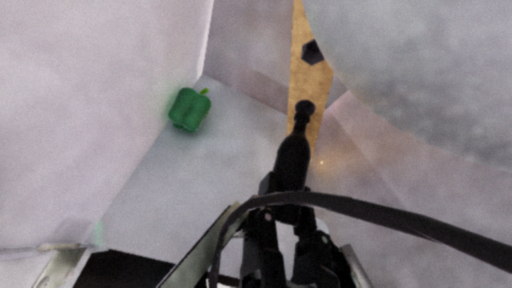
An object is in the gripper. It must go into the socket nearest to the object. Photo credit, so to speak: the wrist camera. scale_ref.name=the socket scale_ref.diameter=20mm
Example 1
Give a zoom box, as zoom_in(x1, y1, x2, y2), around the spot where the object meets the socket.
zoom_in(270, 70, 370, 170)
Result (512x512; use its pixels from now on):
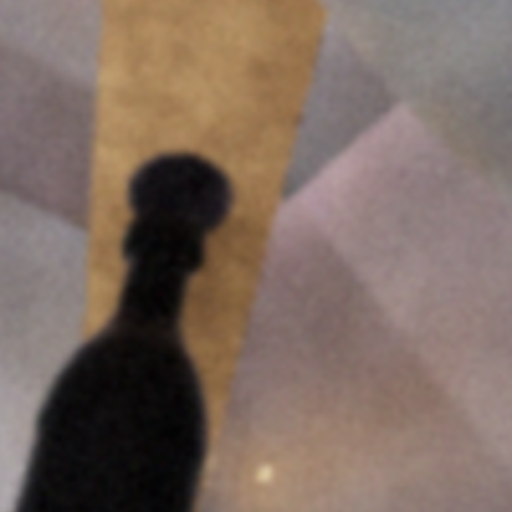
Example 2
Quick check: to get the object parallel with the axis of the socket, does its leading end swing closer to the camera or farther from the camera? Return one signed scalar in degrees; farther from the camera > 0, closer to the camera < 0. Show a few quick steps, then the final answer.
Leading end at (166, 232)
50 mm back along its center line: (116, 449)
If it were straight, that would be at (116, 414)
The difference has a component of 41.1 px farther from the camera
At about 3.33 px/mm, that's 41.1 / 3.33 = 12.3 mm
Its tail end leans asin(12.3 / 50) = 14° that way, so its leading end points closer to the camera
Final answer: 14
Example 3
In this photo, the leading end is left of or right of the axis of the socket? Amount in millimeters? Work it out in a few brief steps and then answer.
Leading end at (166, 232), socket at (178, 196)
Gap along the axis ≈ 13.0 mm
Pushed straight in, it lands at (177, 194)
Its miss has a component of 1.6 px left
Scale that way ≈ 4.71 px/mm
Offset = 1.6 / 4.71 = 0.3 mm
Final answer: 0.3 mm left
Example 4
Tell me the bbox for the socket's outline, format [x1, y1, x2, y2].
[132, 158, 226, 232]
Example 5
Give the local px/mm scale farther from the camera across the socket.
3.8
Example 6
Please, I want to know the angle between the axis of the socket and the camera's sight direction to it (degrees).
37
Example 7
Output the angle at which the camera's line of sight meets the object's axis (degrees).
54
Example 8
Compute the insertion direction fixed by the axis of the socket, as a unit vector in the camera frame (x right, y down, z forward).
[0.34, -0.73, 0.59]
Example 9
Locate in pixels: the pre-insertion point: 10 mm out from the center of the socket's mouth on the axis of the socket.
(170, 225)
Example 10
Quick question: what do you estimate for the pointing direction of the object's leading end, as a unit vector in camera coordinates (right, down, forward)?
[0.29, -0.88, 0.38]
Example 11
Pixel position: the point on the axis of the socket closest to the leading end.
(168, 234)
